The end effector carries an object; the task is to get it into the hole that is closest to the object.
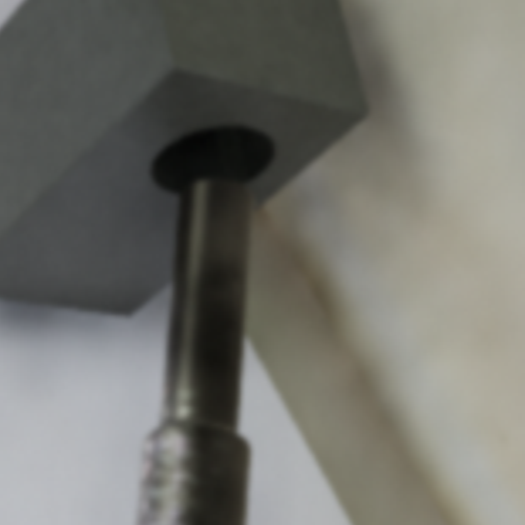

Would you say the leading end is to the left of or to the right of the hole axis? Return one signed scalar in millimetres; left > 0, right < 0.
+0.4
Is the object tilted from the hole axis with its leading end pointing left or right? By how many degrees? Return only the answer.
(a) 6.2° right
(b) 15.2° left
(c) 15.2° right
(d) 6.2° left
c
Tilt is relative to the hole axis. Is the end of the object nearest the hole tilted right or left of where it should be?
right
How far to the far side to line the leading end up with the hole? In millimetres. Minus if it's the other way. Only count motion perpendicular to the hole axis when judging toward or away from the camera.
-2.8
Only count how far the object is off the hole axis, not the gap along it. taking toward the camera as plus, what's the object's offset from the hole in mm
-2.8 mm
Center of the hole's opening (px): (212, 161)
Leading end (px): (217, 197)
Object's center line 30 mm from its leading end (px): (197, 445)
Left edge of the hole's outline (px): (151, 176)
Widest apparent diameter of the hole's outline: 127 px
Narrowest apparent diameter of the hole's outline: 64 px
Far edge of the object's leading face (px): (221, 216)
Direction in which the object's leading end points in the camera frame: [0.07, -0.92, 0.39]
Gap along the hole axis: 3.0 mm
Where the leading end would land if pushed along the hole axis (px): (212, 174)
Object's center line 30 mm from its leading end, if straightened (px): (273, 442)
